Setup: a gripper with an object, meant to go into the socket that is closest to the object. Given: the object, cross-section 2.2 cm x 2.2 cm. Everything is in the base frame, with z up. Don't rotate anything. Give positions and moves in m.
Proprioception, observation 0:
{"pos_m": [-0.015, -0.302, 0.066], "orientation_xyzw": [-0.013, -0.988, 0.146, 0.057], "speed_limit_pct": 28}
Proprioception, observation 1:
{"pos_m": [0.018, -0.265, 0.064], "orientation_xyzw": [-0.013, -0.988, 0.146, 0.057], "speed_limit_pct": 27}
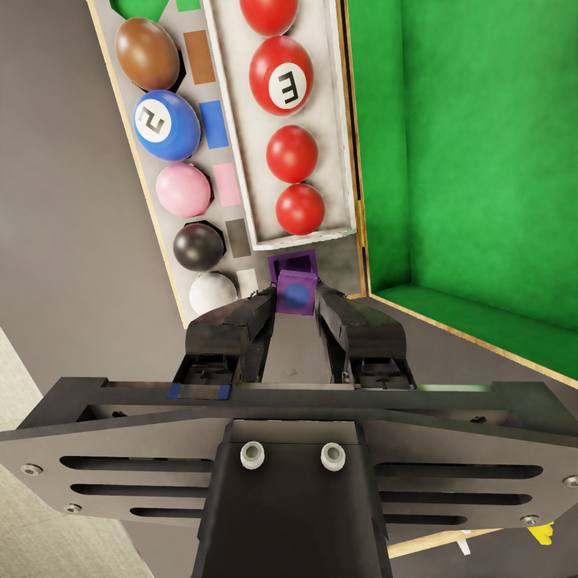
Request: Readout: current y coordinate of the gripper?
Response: -0.265 m
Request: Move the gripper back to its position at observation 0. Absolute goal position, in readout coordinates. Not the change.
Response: [-0.015, -0.302, 0.066]
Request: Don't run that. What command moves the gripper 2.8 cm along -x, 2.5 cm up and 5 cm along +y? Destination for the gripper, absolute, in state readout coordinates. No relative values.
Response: [-0.010, -0.215, 0.089]
